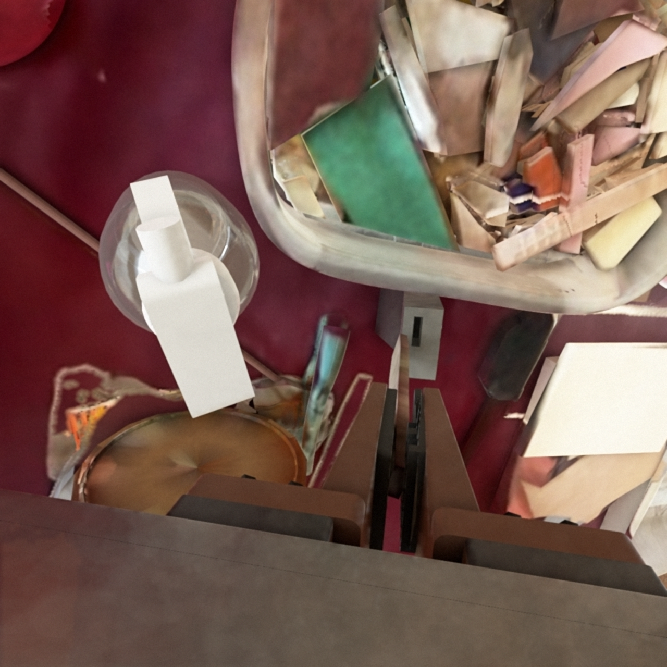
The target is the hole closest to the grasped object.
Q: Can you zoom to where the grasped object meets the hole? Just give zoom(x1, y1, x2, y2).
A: zoom(360, 290, 460, 390)
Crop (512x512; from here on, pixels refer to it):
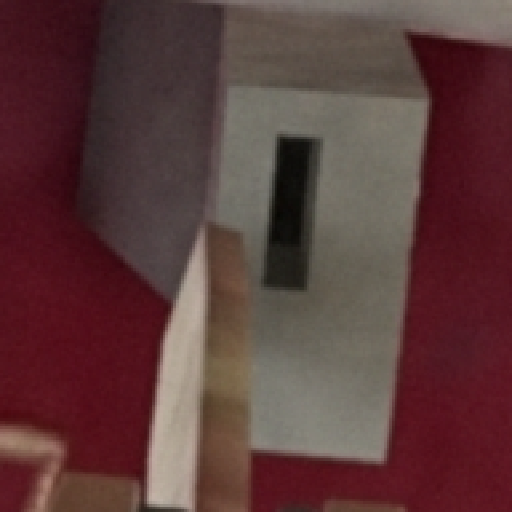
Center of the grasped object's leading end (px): [202, 285]
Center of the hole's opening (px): [291, 213]
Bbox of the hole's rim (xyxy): [261, 134, 322, 291]
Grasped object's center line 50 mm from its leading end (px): [198, 477]
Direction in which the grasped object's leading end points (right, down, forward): [0.15, -0.26, 0.95]
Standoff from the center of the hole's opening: 7 mm
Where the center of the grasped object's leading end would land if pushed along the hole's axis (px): [203, 265]
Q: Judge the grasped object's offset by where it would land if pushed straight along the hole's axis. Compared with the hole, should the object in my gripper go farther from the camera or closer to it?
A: It should go closer to the camera.
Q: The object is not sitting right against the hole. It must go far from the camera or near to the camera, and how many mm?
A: Near to the camera, by 5 mm.
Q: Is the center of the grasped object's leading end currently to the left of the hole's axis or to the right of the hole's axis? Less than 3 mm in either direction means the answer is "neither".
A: Left
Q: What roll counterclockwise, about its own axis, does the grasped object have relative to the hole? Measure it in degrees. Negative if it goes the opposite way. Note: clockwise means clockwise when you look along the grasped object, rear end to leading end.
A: -13
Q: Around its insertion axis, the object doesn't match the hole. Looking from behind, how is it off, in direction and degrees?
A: Clockwise by 13°
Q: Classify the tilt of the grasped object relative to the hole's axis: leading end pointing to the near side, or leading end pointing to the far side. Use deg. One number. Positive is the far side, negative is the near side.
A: 1
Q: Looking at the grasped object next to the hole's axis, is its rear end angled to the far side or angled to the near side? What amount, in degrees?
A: Near side, 1°
